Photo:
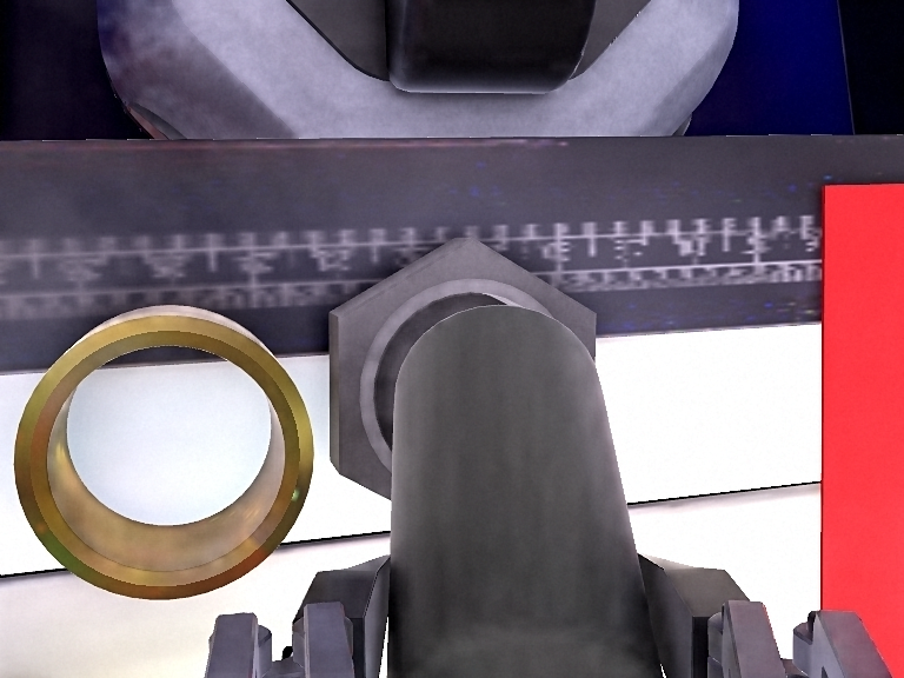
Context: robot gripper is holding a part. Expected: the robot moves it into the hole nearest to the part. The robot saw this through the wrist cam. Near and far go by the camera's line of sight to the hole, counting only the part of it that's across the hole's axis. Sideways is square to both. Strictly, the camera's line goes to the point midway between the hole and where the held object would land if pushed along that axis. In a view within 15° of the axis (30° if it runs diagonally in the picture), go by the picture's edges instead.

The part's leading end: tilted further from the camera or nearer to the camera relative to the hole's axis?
Further
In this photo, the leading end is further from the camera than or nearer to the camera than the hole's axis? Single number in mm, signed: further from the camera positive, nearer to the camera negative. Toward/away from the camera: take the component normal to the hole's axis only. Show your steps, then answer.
Leading end at (497, 395), hole at (471, 391)
Gap along the axis ≈ 14.0 mm
Pushed straight in, it lands at (483, 388)
Its miss has a component of 9.3 px further from the camera
Scale that way ≈ 3.02 px/mm
Offset = 9.3 / 3.02 = 3.1 mm
=> +3.1
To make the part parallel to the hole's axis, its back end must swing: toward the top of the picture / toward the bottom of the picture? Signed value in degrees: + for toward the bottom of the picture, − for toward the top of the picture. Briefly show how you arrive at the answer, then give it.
Leading end at (497, 395)
50 mm back along its center line: (506, 492)
If it were straight, that would be at (556, 423)
The difference has a component of 84.6 px toward the bottom of the picture
At about 3.93 px/mm, that's 84.6 / 3.93 = 21.5 mm
Its back end leans asin(21.5 / 50) = 25° that way, so its leading end points toward the top of the picture
=> -25
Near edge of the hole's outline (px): (384, 348)
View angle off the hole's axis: 18°
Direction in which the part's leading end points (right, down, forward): [-0.01, -0.45, 0.89]
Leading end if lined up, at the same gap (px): (484, 398)
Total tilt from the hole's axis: 26°
